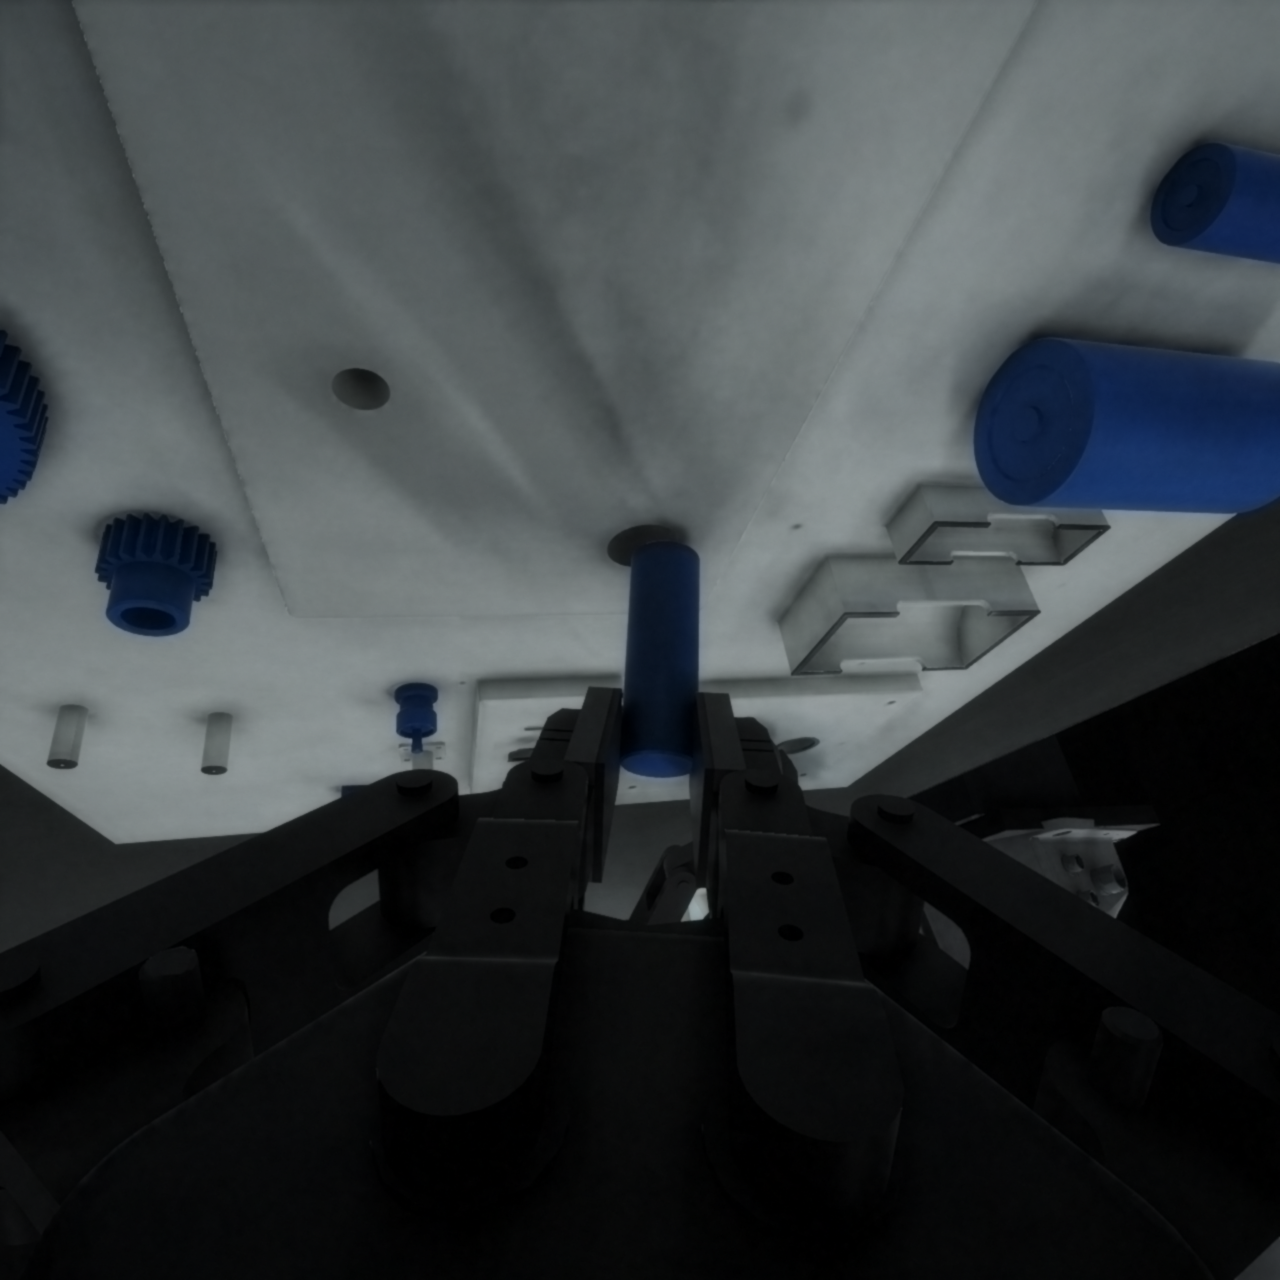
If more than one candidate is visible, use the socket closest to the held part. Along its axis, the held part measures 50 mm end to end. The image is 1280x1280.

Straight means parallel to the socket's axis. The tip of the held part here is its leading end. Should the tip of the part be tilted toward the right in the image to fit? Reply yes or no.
no

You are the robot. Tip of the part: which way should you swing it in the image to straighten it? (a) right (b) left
b

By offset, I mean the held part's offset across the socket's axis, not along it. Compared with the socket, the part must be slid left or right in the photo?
Left

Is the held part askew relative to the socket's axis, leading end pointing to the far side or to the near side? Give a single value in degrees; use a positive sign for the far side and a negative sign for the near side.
+1

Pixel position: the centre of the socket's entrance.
(643, 547)

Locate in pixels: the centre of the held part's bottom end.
(665, 558)

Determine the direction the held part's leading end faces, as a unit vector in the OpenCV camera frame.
[0.05, -0.88, 0.46]

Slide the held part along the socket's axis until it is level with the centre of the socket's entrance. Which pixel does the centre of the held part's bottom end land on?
(662, 544)
